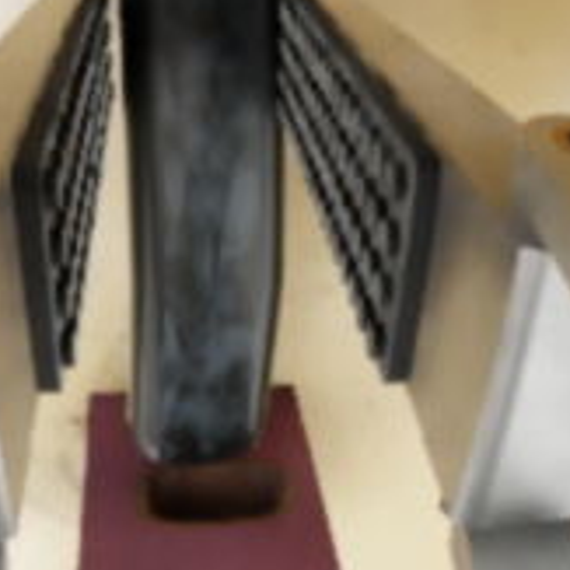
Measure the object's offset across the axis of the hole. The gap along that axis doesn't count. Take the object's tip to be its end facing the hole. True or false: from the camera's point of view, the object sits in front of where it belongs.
False
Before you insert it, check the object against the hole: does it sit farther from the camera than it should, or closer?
Farther
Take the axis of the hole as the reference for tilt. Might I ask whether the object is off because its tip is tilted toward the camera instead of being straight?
No
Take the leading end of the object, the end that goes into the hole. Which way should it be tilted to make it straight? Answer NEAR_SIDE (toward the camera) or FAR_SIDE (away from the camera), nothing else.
NEAR_SIDE
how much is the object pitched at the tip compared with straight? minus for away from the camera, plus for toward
-2°
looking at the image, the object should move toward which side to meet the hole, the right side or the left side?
the right side
